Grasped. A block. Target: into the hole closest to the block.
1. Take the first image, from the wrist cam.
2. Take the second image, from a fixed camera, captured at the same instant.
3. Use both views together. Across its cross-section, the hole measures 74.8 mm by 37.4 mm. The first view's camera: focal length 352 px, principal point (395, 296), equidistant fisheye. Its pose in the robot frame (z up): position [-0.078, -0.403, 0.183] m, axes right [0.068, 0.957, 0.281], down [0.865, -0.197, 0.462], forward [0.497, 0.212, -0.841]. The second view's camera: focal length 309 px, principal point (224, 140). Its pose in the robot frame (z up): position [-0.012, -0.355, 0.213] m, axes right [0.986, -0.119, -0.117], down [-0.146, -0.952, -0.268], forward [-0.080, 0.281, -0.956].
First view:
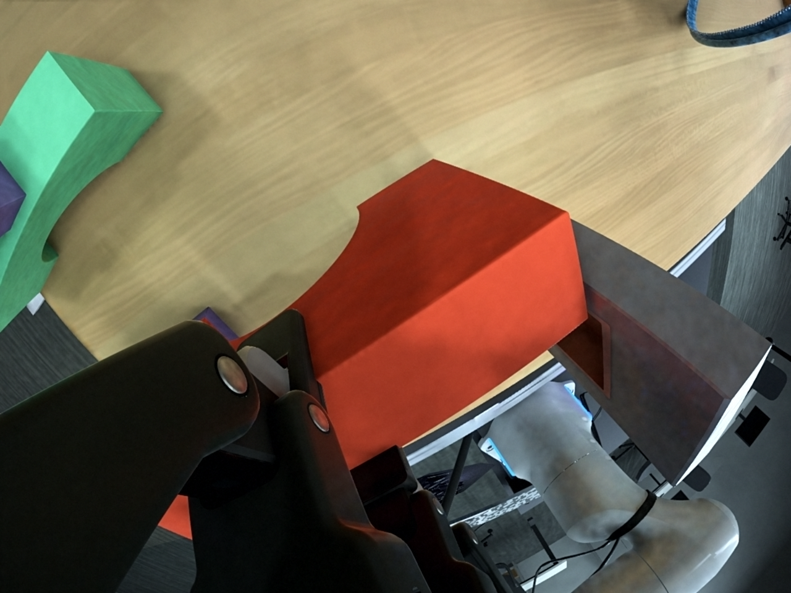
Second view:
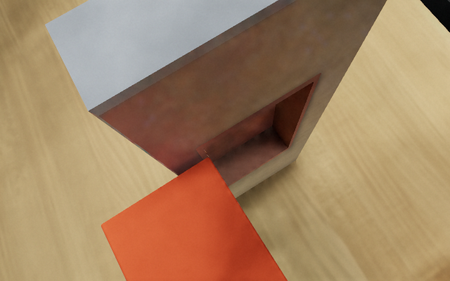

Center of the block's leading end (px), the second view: (183, 203)
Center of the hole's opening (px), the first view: (537, 302)
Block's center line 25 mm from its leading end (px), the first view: (439, 264)
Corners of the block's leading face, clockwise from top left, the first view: (433, 157), (568, 210), (588, 319), (468, 230)
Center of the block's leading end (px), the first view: (501, 223)
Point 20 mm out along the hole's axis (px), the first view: (495, 331)
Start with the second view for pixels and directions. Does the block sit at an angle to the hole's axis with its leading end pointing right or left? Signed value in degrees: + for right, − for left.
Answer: -1
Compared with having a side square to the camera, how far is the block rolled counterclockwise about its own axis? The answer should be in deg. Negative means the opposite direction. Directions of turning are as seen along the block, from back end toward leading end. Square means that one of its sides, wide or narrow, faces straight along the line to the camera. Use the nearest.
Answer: 8
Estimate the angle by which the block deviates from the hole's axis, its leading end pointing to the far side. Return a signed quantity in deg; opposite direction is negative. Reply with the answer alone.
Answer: 1
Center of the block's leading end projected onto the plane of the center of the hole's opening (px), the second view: (181, 198)
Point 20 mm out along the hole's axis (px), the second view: (287, 190)
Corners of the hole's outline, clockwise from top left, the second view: (203, 148), (314, 81), (288, 148), (226, 186)
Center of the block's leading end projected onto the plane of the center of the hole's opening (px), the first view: (507, 219)
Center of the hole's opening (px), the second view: (258, 148)
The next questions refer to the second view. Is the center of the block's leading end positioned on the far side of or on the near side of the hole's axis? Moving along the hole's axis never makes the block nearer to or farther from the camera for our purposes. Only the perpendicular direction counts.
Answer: Far side
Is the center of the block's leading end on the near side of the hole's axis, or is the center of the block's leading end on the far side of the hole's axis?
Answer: Far side
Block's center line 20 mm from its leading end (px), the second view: (209, 247)
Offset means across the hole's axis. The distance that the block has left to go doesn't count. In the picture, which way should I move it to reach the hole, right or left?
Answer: right
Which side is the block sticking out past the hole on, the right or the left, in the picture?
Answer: left
